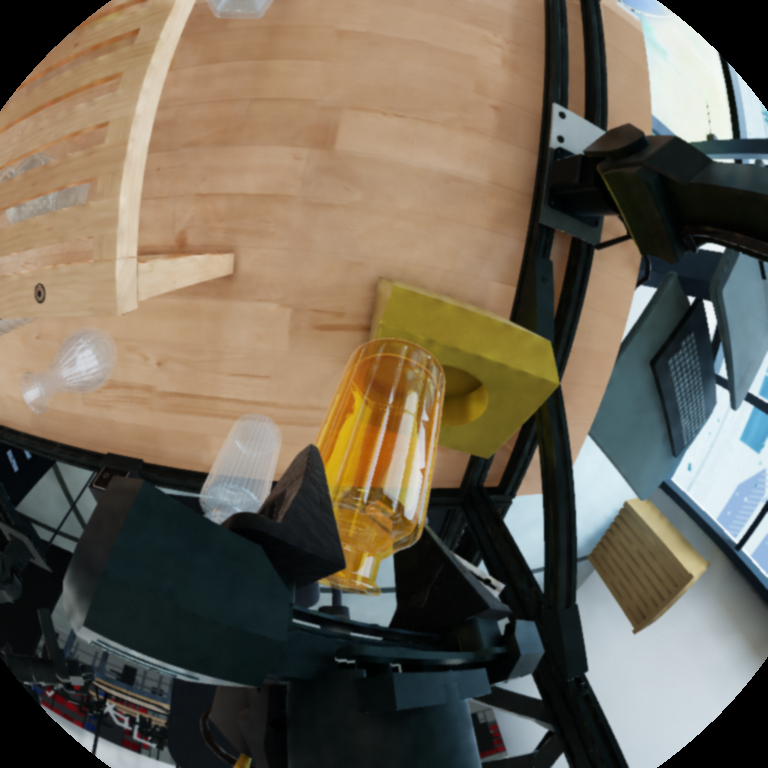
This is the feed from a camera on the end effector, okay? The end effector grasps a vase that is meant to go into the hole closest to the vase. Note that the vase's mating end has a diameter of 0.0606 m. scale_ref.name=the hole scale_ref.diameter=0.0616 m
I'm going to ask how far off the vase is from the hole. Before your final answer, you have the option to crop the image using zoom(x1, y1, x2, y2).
zoom(100, 220, 570, 690)
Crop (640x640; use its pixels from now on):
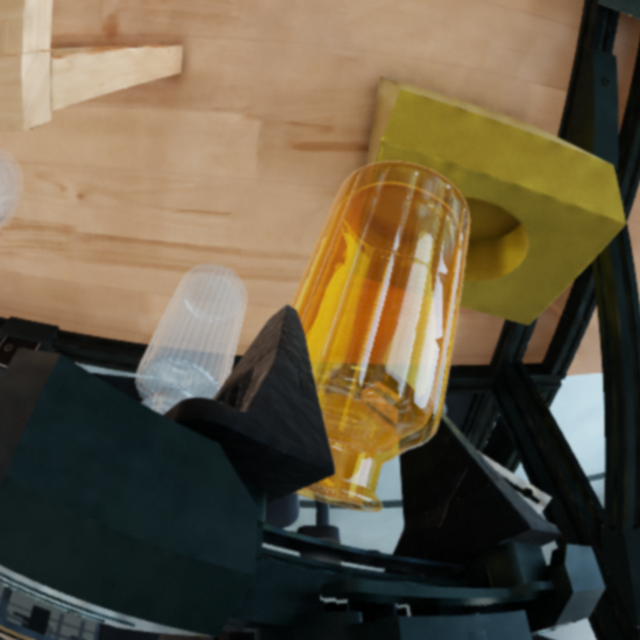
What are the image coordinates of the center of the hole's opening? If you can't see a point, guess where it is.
[463, 243]
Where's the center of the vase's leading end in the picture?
[403, 209]
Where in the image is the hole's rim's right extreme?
[526, 255]
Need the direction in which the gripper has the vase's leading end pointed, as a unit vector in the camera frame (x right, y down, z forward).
[0.22, -0.73, 0.65]
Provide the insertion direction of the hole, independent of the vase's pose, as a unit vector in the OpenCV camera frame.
[0.22, -0.73, 0.65]
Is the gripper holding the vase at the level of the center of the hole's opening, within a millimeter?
yes
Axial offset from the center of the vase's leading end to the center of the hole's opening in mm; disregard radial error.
0.8 mm
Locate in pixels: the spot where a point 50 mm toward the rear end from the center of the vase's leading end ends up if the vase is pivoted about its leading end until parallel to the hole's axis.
[378, 303]
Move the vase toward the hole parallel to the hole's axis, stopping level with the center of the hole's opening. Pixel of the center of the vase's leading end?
[404, 208]
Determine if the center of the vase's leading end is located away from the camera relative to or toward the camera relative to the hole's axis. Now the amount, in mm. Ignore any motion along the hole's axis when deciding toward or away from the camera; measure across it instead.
toward, 16.2 mm
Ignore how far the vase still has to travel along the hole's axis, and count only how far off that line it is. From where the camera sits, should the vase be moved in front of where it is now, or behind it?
behind
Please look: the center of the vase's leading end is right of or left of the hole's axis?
left
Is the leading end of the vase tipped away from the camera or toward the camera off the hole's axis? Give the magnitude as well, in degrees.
away, 1 degree
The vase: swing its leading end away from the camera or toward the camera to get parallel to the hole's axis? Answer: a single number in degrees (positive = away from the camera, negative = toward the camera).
-1
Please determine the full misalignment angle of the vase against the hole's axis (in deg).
1 degree
